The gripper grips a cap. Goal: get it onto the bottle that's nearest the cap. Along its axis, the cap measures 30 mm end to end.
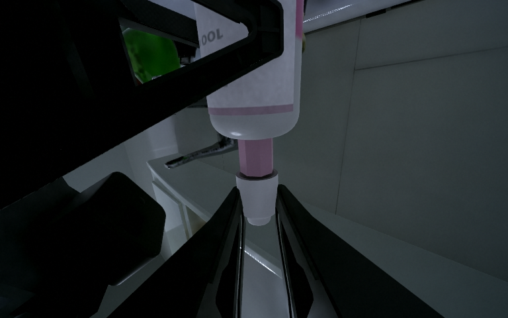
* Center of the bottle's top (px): (257, 169)
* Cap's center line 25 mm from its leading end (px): (258, 212)
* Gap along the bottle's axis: 1.8 mm
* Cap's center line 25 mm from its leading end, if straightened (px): (258, 210)
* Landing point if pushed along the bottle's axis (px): (256, 169)
